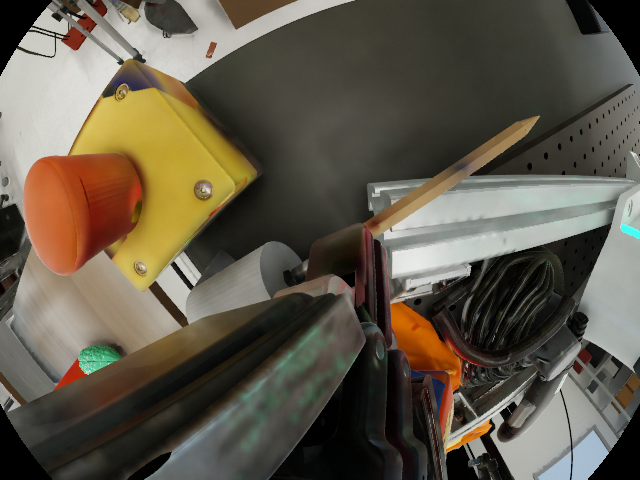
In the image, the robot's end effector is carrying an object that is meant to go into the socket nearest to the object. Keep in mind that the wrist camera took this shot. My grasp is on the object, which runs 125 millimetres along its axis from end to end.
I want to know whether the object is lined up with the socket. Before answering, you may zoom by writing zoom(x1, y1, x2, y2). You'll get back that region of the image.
zoom(250, 220, 350, 320)
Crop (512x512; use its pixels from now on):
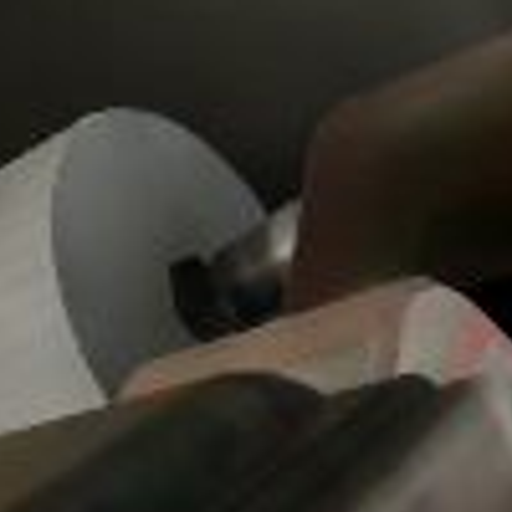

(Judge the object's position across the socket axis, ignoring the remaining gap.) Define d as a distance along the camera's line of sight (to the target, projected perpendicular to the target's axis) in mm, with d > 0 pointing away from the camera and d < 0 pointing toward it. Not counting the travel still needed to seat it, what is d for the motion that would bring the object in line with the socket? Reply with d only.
-1.9

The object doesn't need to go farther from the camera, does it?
No, it doesn't.

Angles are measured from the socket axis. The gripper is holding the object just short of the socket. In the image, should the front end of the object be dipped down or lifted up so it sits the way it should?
up

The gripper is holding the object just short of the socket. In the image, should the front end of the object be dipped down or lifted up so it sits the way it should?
up

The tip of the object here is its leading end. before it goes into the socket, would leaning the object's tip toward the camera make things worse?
yes

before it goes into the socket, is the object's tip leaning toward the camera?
yes

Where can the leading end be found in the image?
(232, 293)

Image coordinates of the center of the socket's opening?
(203, 303)

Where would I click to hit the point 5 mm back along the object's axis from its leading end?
(285, 260)

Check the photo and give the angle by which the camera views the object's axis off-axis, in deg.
67.2°

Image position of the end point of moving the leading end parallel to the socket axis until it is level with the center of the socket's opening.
(217, 300)

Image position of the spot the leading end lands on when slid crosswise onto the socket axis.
(219, 295)
